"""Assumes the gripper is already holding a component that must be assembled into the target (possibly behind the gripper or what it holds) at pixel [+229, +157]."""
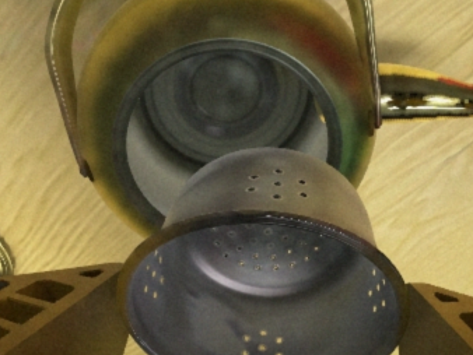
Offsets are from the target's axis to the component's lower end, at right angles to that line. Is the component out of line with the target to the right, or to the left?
right
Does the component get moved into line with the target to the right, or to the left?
left
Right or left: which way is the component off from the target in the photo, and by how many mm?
Right, 10.3 mm
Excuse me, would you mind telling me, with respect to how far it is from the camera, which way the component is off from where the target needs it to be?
Too far from the camera
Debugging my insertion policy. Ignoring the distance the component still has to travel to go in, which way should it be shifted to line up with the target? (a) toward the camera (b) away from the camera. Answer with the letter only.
a
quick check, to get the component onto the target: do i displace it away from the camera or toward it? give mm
toward the camera, 22.2 mm
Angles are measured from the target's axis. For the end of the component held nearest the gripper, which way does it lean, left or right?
left
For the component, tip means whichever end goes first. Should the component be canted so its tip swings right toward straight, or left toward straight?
Left
